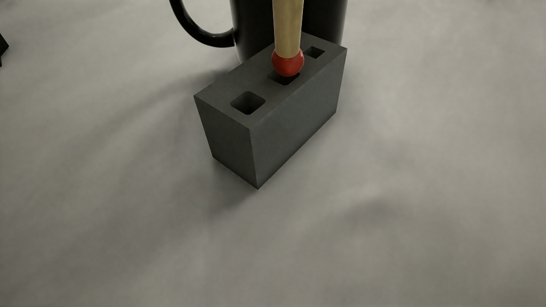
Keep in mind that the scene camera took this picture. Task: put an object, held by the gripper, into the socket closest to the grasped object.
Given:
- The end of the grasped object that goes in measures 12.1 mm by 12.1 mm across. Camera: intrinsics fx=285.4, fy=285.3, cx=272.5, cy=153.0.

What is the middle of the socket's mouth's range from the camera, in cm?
14.7 cm
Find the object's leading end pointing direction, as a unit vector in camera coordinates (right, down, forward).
[0.03, 0.51, 0.86]
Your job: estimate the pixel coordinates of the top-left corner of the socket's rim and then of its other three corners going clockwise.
[265, 76], [281, 64], [301, 73], [285, 86]
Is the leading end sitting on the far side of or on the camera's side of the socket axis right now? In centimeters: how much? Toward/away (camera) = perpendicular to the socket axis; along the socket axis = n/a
Far side, 0.1 cm
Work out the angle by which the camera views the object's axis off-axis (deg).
47°
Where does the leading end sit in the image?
[287, 70]
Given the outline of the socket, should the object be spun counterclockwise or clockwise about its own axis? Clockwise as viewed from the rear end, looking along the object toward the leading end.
Counterclockwise
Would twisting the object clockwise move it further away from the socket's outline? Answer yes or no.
Yes
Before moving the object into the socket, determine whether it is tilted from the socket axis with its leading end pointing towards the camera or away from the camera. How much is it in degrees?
Away, 9°
